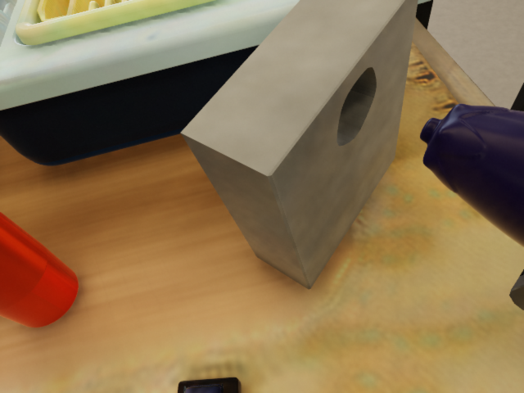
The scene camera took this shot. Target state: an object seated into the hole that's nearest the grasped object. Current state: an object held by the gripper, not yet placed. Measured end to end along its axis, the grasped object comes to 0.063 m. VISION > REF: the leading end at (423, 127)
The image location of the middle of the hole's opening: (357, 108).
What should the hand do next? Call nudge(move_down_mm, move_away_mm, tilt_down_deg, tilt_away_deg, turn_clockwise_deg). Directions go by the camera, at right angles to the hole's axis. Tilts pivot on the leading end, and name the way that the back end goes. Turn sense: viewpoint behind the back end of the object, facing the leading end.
nudge(1.4, 1.3, -5, -4, 0)

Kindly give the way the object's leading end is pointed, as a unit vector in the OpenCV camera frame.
[-0.80, -0.49, 0.35]

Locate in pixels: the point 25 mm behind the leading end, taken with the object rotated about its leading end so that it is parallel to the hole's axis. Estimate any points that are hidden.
(515, 159)

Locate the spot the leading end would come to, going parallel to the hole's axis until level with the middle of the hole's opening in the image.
(357, 104)
